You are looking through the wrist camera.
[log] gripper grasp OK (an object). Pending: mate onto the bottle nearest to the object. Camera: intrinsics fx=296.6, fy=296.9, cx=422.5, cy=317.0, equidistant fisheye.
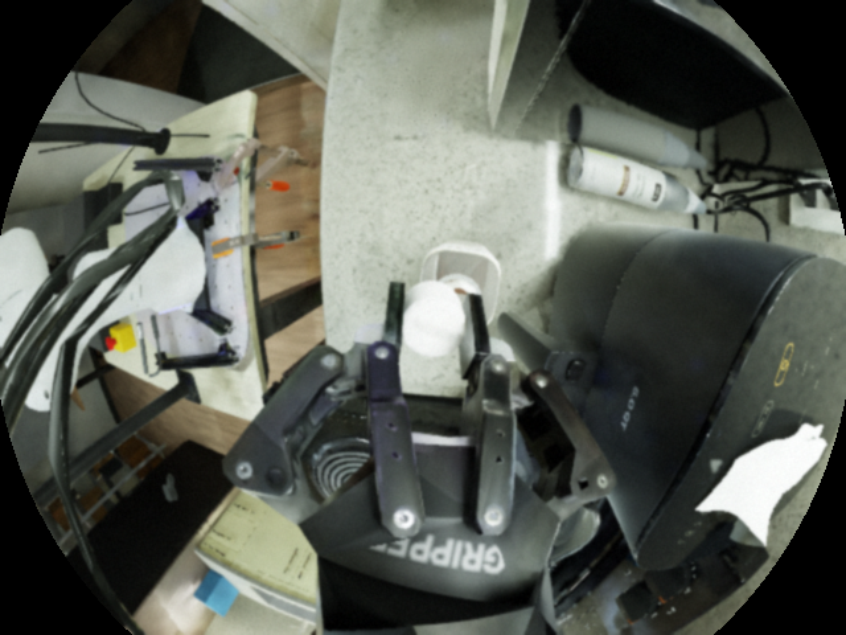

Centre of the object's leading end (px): [431, 309]
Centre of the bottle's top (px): [456, 308]
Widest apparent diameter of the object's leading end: 59 px
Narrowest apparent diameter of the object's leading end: 55 px
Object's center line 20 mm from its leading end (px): [433, 326]
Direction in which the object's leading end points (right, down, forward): [-0.03, -0.42, 0.91]
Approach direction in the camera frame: [0.14, -0.29, 0.95]
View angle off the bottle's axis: 15°
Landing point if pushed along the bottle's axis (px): [433, 304]

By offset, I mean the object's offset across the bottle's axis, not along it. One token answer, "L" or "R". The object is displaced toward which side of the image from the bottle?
L

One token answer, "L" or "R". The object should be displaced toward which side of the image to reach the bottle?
R

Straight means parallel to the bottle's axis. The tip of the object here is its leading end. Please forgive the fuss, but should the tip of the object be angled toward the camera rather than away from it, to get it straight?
No

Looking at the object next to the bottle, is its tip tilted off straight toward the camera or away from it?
Its tip is tilted off toward the camera.
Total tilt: 12°
